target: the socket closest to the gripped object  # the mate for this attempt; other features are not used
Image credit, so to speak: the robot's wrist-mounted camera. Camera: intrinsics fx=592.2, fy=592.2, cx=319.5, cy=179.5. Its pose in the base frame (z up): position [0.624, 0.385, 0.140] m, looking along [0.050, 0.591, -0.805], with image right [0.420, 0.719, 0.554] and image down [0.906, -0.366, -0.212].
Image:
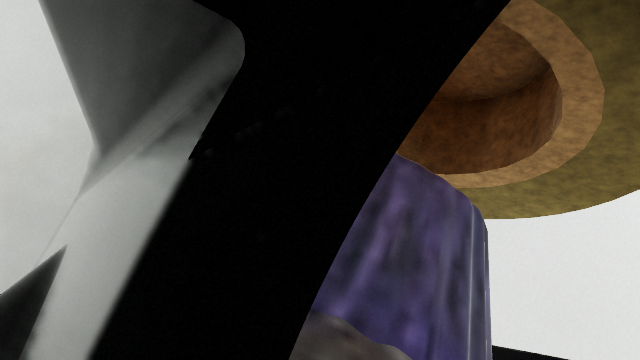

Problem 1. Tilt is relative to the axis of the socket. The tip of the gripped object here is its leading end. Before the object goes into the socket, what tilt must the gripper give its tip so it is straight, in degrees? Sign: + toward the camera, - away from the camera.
-12°

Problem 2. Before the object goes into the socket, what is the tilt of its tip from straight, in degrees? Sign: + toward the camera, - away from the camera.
+12°

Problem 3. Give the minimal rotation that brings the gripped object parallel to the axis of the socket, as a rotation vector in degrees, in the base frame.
[-12, -10, 1]

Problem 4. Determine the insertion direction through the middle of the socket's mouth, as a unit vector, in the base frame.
[-0.65, 0.76, 0.00]

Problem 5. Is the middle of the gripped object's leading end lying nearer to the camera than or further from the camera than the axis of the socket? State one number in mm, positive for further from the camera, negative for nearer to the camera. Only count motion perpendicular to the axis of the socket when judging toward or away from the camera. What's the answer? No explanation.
-2.5

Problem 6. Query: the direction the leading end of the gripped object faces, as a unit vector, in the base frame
[-0.61, 0.75, 0.26]

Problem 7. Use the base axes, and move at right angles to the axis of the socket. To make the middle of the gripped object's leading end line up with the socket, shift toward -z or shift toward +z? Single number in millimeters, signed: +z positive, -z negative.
-1.9

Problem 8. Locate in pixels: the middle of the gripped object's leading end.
[381, 178]

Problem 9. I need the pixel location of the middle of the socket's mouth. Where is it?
[405, 99]

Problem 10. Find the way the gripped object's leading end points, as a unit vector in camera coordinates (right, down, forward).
[0.43, -0.88, 0.20]

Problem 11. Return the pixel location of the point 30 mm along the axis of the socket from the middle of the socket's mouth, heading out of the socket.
[353, 293]

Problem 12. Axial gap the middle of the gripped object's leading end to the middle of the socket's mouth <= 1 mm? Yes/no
no

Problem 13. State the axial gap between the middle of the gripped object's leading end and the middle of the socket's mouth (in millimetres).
14.6 mm

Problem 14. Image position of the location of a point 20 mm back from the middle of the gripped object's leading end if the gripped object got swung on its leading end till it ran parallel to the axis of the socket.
[342, 324]

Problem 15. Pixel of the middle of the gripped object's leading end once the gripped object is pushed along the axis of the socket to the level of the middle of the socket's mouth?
[405, 89]
